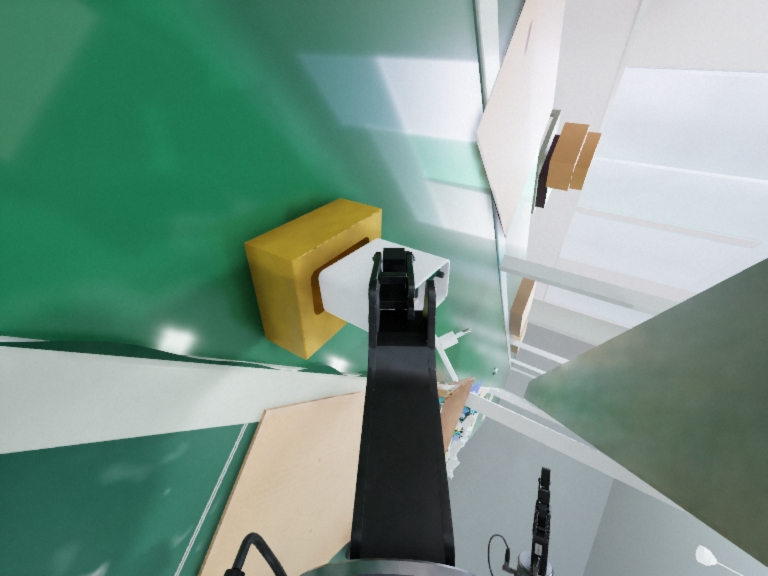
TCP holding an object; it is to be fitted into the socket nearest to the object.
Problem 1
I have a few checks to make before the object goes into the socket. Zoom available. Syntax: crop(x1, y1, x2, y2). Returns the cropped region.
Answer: crop(260, 190, 460, 390)
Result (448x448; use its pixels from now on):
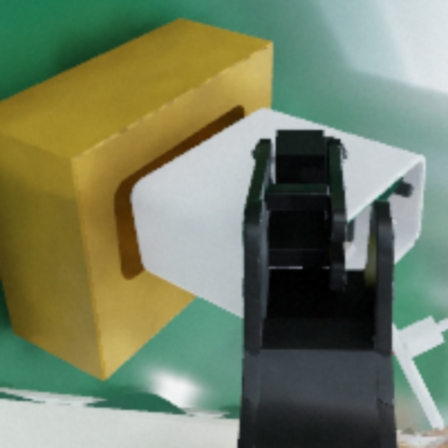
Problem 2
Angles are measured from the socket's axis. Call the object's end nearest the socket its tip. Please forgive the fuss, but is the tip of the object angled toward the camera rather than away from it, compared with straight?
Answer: No
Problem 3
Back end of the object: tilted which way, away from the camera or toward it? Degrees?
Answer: Toward the camera, 6.9°
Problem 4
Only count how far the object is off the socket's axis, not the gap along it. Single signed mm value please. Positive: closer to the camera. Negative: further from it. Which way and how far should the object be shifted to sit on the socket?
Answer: -2.1
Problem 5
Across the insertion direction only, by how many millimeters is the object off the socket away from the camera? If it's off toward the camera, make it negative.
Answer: -2.1 mm
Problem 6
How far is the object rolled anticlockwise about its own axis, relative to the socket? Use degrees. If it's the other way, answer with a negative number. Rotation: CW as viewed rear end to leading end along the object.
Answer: 1.5
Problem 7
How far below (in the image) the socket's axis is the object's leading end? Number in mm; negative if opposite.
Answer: -3.0
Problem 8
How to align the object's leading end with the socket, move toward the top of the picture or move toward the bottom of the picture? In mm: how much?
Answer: down, 3.0 mm
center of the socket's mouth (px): (187, 188)
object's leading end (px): (207, 184)
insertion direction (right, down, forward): [-0.85, -0.32, 0.42]
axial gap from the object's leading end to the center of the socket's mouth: 7.2 mm
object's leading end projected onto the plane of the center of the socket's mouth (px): (187, 177)
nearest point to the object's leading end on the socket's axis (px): (207, 195)
